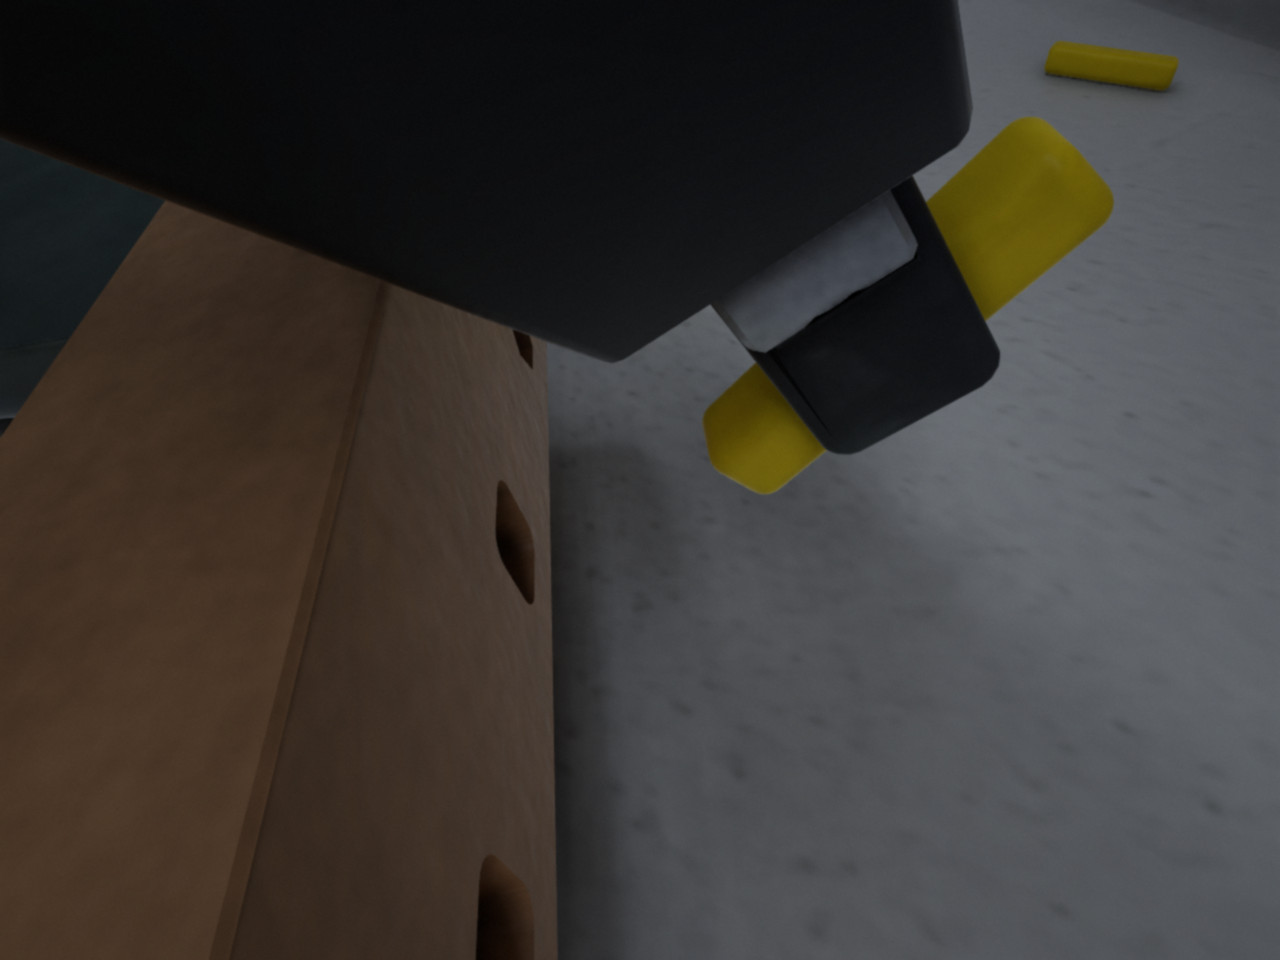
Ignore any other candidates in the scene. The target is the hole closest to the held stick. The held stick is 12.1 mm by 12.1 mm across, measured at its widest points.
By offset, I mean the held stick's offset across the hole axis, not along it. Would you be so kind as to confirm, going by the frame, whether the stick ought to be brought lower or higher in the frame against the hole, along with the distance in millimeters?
Lower, 3.8 mm
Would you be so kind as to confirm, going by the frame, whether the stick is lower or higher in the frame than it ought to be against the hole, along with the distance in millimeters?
Higher, 3.8 mm
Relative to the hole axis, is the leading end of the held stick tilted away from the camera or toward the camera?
away
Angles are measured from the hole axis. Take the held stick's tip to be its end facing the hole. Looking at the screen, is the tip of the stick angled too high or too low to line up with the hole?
Too low
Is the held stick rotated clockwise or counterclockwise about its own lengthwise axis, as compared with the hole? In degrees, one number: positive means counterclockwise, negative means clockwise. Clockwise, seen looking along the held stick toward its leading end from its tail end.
0.1
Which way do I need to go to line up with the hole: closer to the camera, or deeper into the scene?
Closer to the camera.
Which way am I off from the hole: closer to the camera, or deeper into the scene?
Deeper into the scene.
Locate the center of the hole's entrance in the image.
(516, 542)
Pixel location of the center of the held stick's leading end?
(729, 460)
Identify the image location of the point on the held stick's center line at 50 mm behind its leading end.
(1054, 174)
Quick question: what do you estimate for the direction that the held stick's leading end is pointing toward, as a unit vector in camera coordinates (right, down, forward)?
[-0.63, 0.59, 0.51]
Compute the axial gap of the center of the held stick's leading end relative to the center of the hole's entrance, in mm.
30.6 mm
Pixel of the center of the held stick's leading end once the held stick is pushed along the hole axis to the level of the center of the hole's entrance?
(516, 513)
